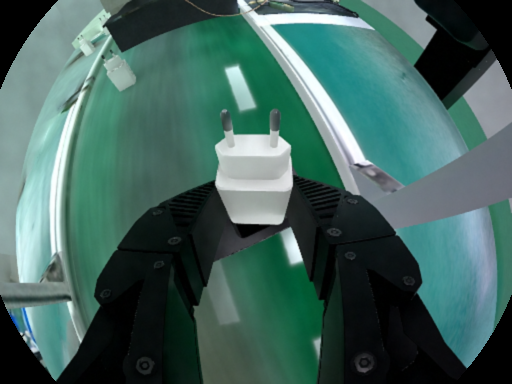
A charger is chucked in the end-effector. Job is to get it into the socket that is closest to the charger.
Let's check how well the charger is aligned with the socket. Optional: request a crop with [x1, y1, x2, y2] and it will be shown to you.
[150, 80, 340, 270]
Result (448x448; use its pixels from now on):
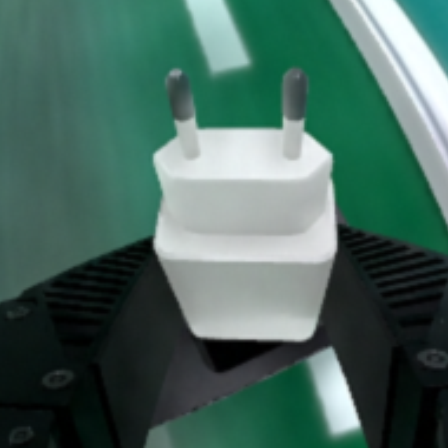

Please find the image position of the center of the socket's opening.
[253, 307]

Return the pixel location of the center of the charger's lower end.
[253, 303]

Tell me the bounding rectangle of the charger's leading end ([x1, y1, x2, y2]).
[189, 267, 315, 342]

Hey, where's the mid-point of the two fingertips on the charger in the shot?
[248, 274]

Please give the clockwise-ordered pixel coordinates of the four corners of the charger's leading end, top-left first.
[196, 267], [313, 270], [315, 342], [189, 338]

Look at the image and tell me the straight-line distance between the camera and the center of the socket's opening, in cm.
14.8 cm

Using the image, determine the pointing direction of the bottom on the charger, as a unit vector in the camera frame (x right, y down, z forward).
[0.04, 0.47, 0.88]

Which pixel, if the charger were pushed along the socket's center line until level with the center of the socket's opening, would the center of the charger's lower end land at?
[253, 306]

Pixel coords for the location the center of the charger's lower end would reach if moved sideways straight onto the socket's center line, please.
[252, 304]

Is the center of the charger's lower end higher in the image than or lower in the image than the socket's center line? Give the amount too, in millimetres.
0 mm

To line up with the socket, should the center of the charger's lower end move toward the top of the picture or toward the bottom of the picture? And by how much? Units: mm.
0 mm

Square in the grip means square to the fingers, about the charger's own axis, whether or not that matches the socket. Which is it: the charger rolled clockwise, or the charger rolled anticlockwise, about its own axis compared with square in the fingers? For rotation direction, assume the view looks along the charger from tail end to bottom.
clockwise

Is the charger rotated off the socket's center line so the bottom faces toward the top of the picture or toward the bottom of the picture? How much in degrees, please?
down, 12°

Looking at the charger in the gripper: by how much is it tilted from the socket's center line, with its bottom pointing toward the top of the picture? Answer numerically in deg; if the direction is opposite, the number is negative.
-12

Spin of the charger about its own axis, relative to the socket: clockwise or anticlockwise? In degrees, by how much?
clockwise, 28°
